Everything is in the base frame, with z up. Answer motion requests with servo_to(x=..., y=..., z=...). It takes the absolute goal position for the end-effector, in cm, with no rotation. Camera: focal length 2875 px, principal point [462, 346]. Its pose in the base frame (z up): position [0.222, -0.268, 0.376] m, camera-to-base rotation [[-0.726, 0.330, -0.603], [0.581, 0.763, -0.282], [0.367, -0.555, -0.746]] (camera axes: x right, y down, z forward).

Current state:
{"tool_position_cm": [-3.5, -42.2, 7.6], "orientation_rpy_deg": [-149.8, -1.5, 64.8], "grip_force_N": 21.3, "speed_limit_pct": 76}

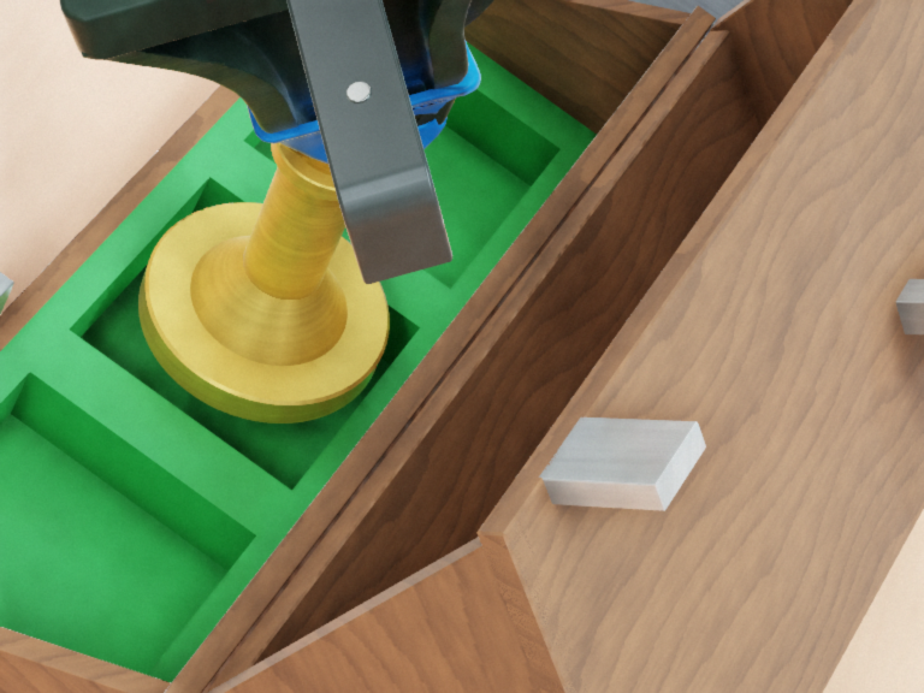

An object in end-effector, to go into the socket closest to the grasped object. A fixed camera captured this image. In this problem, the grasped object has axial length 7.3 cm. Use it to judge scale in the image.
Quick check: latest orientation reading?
[-149.8, -1.5, 64.8]
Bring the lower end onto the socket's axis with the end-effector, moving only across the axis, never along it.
servo_to(x=-3.4, y=-42.2, z=7.6)
